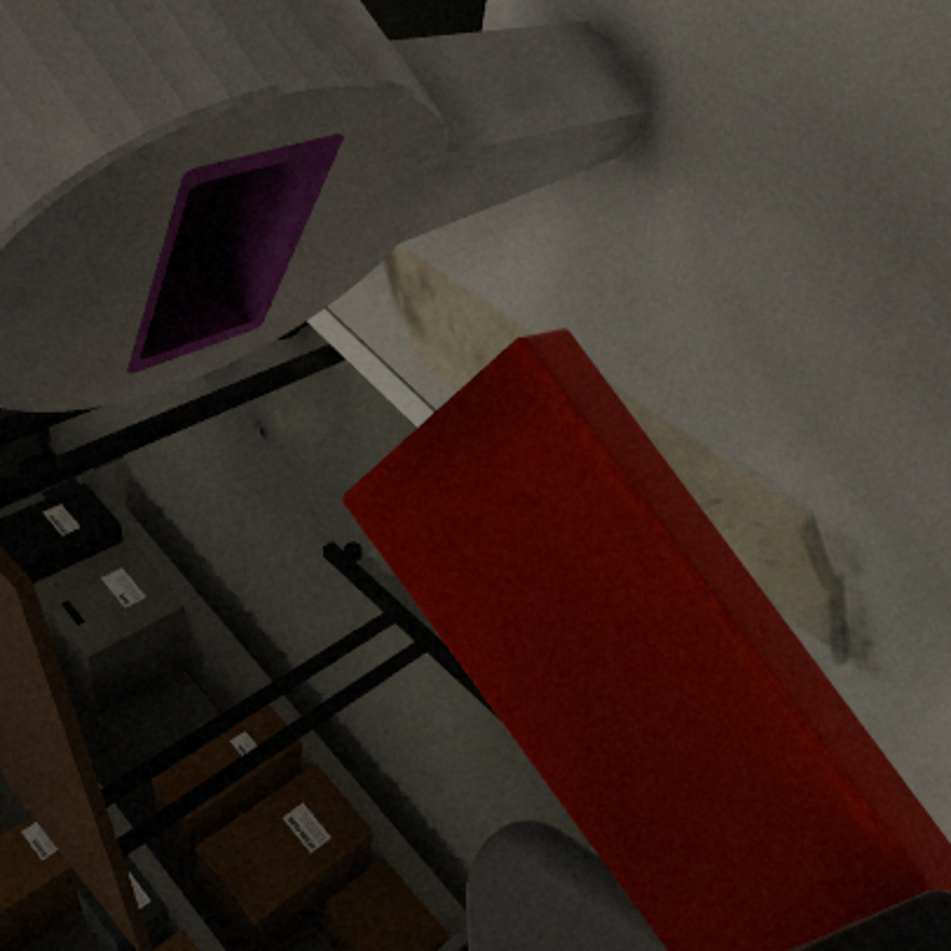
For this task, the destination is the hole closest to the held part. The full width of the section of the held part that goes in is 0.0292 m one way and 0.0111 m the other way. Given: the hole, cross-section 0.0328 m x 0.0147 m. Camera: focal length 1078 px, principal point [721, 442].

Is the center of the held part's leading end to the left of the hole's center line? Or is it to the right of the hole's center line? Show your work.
Leading end at [451, 411], hole at [228, 262]
Gap along the axis ≈ 26.6 mm
Pushed straight in, it lands at [311, 213]
Its miss has a component of 96.5 px to the right
Scale that way ≈ 9.59 px/mm
Offset = 96.5 / 9.59 = 10.1 mm
=> right
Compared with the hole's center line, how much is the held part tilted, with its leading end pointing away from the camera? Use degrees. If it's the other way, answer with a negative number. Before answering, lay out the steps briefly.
Leading end at [451, 411]
50 mm back along its center line: [730, 791]
If it were straight, that would be at [724, 797]
The difference has a component of 1.0 px further from the camera
At about 2.03 px/mm, that's 1.0 / 2.03 = 0.5 mm
Its tail end leans asin(0.5 / 50) = 1° that way, so its leading end points nearer to the camera
=> -1
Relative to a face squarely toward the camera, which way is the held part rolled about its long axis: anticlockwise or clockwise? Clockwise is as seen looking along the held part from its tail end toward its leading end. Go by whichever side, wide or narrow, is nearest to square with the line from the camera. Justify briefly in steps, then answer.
Across its leading end, its midline runs from [367, 486] to [543, 328]
Square to the camera, that would run from [334, 491] to [563, 334]
So it's rolled about 32° anticlockwise
=> anticlockwise
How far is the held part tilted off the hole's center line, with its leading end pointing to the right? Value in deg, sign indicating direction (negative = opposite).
-1
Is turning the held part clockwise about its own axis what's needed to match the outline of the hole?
no
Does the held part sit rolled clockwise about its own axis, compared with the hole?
yes
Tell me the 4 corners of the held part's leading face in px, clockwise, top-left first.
[335, 498], [517, 333], [567, 324], [396, 476]
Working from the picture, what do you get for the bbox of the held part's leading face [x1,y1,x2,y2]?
[335, 324, 567, 498]
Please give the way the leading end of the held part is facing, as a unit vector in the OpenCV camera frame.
[-0.60, -0.80, 0.04]
